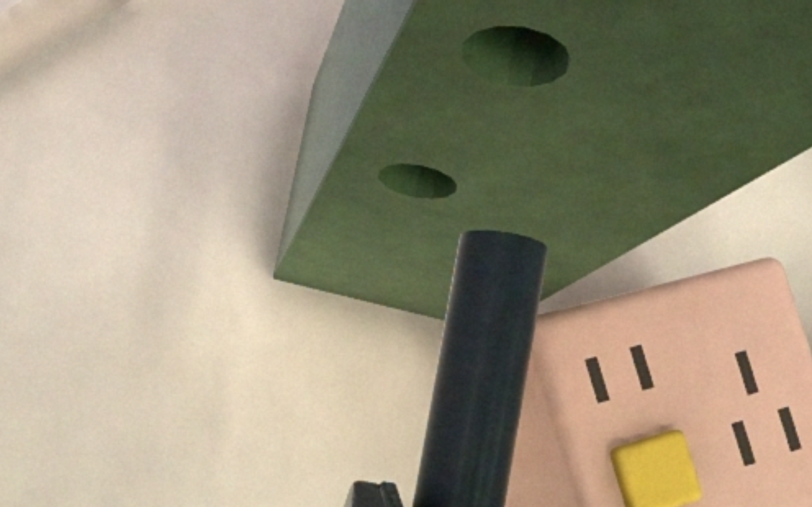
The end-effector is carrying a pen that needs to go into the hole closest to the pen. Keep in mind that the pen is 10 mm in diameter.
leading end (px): [503, 242]
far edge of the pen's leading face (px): [501, 253]
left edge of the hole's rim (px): [460, 50]
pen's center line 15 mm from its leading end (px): [480, 375]
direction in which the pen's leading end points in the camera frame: [0.18, -0.98, 0.06]
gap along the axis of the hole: 17.1 mm
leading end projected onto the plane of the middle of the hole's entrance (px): [526, 102]
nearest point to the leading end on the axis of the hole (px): [489, 209]
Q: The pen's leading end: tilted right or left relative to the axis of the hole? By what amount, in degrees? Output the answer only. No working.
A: 0.4 degrees right
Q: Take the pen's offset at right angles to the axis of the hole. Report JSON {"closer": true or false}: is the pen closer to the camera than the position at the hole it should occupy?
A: {"closer": false}
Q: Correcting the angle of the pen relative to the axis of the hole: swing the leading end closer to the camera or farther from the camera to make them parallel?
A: farther
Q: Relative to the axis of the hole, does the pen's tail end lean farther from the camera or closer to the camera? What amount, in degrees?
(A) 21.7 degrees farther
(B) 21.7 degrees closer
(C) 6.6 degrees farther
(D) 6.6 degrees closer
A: C
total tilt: 6.6 degrees
